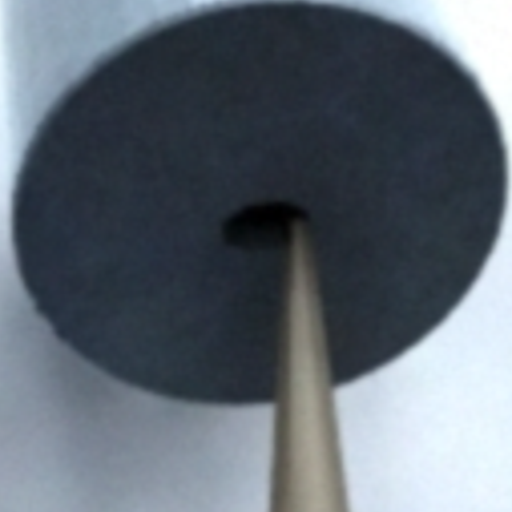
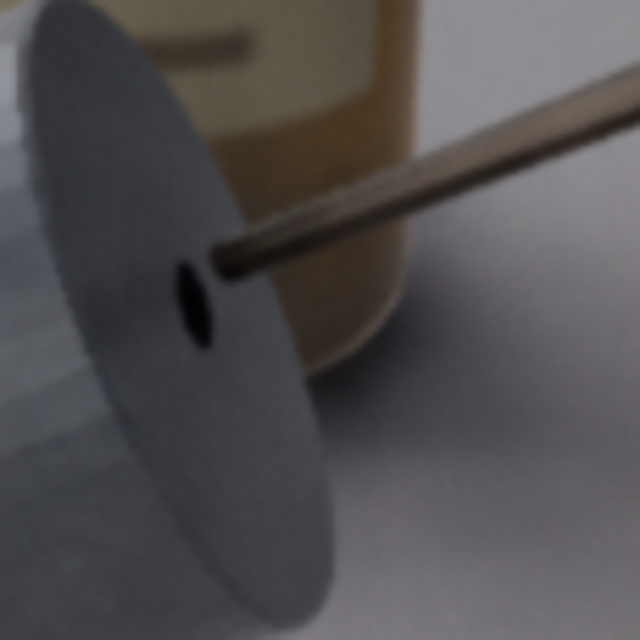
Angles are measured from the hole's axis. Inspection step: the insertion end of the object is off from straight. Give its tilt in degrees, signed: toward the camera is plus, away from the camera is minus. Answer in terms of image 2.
-9.0°
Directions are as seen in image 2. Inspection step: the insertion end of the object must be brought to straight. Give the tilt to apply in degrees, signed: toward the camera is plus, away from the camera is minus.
9.0°
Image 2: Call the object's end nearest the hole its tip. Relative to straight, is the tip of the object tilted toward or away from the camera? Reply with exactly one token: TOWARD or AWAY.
AWAY
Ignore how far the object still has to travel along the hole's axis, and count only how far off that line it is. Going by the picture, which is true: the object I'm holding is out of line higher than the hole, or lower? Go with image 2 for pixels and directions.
higher
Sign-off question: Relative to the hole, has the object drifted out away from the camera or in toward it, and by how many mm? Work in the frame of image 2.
Out away from the camera, 2.0 mm
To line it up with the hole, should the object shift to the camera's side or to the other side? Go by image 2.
the camera's side
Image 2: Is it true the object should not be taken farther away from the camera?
Yes
